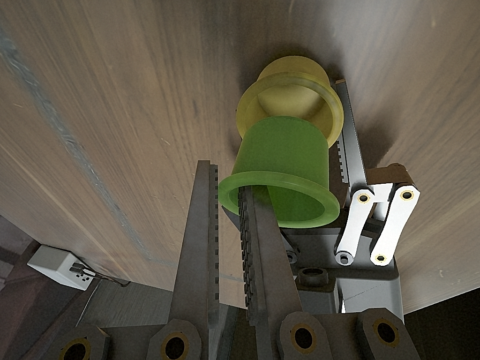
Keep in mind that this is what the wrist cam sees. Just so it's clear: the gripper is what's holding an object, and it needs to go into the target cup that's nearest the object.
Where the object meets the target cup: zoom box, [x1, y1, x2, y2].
[170, 20, 410, 260]
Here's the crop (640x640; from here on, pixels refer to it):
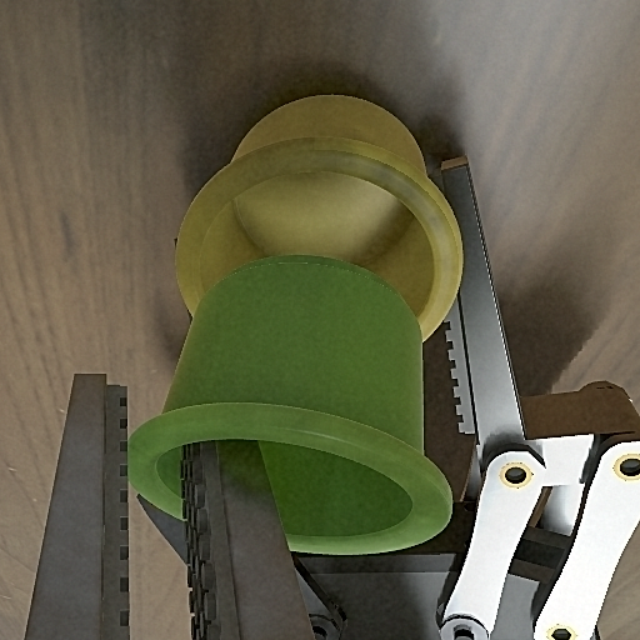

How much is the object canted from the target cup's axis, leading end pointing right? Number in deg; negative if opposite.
1

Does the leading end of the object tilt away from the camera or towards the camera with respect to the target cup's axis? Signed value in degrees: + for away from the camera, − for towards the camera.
-13

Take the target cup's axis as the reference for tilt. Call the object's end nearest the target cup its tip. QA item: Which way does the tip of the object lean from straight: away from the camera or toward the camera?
The tip leans 13° toward the camera.

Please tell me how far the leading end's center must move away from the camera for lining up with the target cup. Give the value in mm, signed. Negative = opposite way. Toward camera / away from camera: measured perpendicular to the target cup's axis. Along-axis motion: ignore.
2

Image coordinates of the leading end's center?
x=305, y=324

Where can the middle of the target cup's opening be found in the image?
x=311, y=282

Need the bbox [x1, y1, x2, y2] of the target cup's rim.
[197, 173, 434, 365]

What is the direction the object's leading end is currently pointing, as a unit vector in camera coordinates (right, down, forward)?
[0.21, -0.88, 0.44]

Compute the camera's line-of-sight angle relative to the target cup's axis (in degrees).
37

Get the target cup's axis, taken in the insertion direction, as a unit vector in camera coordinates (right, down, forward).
[0.20, -0.75, 0.62]

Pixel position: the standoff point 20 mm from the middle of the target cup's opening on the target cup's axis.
x=301, y=352

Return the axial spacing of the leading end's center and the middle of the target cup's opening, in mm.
15

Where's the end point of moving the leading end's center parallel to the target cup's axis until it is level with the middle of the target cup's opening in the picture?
x=312, y=274
